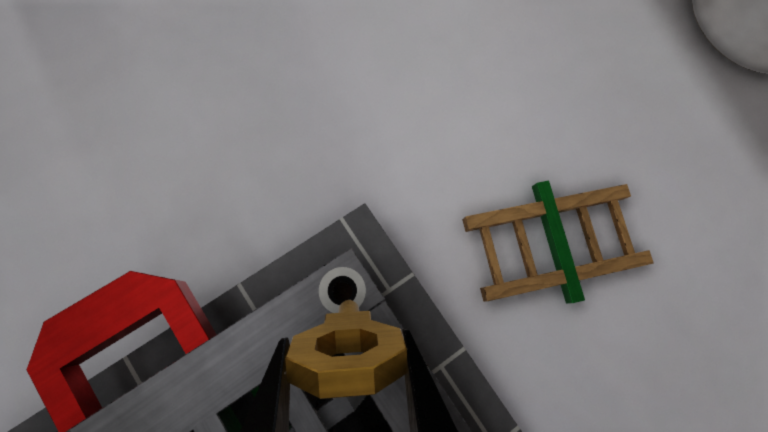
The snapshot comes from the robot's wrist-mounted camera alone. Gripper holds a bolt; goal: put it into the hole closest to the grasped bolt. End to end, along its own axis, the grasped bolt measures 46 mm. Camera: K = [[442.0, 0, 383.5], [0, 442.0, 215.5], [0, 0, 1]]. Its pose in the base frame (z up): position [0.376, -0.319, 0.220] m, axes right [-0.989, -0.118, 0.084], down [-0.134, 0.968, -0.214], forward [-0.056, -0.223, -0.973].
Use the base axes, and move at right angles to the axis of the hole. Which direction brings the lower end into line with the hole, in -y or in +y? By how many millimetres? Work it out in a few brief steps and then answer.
Move right ≈ -2.2 mm, along [-0.99, -0.12, 0.00]
Move down in the image ≈ -4.8 mm, along [-0.12, 0.99, 0.00]
y: -2.2 × -0.12 + -4.8 × 0.99 = -4.5 mm
Answer: -y, 4.5 mm

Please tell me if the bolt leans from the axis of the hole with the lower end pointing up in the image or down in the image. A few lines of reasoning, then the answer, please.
Lower end at (349, 305)
30 mm back along its center line: (347, 349)
If it were straight, that would be at (350, 303)
The difference has a component of 46.3 px down in the image
At about 4.41 px/mm, that's 46.3 / 4.41 = 10.5 mm
Its upper end leans asin(10.5 / 30) = 20° that way, so its lower end points up in the image
Answer: up

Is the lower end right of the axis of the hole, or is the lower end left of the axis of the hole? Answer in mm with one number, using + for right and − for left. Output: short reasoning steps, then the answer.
Lower end at (349, 305), hole at (342, 290)
Gap along the axis ≈ 7.9 mm
Pushed straight in, it lands at (348, 305)
Its miss has a component of 6.9 px right
Scale that way ≈ 3.15 px/mm
Offset = 6.9 / 3.15 = 2.2 mm
Answer: 2.2

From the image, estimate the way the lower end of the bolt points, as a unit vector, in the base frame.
[0.03, -0.35, -0.94]

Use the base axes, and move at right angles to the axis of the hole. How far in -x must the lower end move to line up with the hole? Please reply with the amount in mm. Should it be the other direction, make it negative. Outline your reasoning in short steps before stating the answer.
Move right ≈ -2.2 mm, along [-0.99, -0.12, 0.00]
Move down in the image ≈ -4.8 mm, along [-0.12, 0.99, 0.00]
x: -2.2 × -0.99 + -4.8 × -0.12 = 2.8 mm
Answer: -2.8

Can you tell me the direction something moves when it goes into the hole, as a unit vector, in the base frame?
[0.00, 0.00, -1.00]

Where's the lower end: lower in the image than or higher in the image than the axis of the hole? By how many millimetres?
lower, 4.8 mm

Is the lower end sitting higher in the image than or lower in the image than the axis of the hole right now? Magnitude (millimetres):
lower, 4.8 mm

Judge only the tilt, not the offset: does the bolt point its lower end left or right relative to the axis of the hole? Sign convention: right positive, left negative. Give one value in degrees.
1

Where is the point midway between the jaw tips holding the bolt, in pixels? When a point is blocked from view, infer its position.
(348, 339)

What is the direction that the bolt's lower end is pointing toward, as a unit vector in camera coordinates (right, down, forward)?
[-0.07, -0.14, 0.99]

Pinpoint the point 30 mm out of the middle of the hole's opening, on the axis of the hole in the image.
(341, 284)

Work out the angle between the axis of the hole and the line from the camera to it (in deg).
3°
